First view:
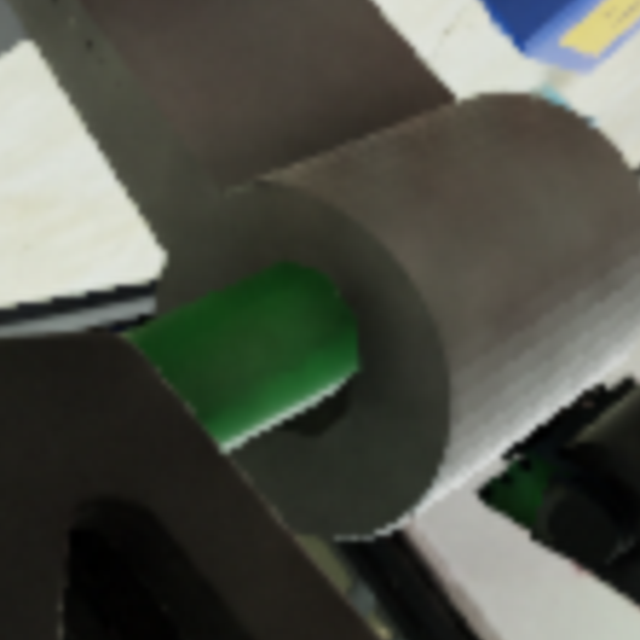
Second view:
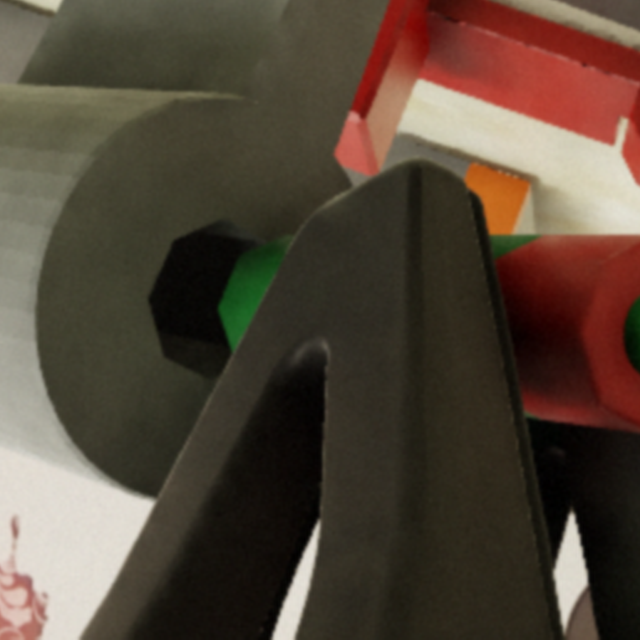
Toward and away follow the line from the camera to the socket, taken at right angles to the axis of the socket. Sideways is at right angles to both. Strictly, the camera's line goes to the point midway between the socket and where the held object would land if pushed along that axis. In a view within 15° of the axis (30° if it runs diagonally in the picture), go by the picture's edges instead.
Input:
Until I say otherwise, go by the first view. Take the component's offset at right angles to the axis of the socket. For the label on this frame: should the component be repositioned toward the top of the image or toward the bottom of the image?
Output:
Bottom
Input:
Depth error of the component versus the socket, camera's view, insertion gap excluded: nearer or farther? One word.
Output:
nearer
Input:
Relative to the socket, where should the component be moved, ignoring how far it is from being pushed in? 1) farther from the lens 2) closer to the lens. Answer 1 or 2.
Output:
1
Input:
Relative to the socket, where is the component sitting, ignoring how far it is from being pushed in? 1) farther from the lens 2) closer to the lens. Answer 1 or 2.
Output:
2
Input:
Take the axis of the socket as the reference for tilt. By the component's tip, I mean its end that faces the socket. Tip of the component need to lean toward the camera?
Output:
No
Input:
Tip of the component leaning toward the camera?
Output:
Yes
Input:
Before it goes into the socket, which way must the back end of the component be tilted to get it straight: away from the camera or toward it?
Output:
The back end must be tilted 9° toward the camera.
